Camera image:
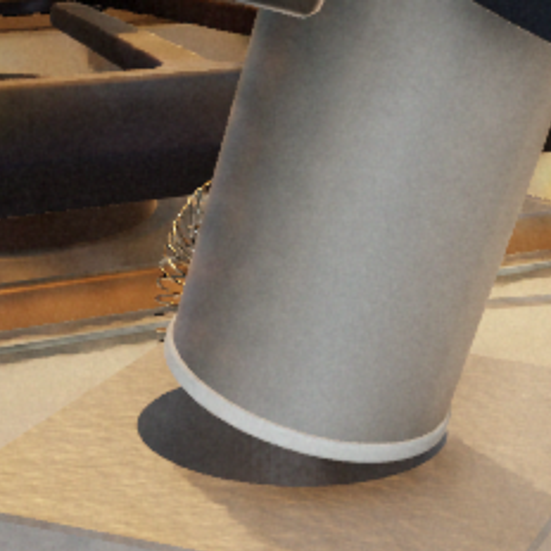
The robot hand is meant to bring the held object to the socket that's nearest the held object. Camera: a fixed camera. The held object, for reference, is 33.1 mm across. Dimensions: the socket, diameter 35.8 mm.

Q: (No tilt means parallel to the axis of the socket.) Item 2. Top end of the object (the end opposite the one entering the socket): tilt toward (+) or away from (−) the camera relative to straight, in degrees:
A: 8°

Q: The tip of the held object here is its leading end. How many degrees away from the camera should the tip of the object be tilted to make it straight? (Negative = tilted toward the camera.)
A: -8°

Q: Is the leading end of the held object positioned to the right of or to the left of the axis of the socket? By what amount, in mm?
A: right, 1 mm

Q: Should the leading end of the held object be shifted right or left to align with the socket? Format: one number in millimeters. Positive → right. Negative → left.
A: -1

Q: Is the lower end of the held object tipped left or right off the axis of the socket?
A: left

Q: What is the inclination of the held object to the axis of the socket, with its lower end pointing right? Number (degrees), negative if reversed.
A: -14

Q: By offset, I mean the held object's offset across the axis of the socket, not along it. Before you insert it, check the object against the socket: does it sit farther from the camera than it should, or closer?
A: Closer

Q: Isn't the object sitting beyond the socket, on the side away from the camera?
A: No
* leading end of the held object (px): (307, 383)
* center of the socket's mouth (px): (294, 425)
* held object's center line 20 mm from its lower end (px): (356, 228)
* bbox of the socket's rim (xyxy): [137, 372, 447, 486]
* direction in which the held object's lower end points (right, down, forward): [-0.35, 0.80, 0.49]
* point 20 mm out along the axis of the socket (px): (296, 260)
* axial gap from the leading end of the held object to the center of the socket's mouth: 6 mm
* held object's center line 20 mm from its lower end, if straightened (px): (310, 212)
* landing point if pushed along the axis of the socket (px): (307, 434)
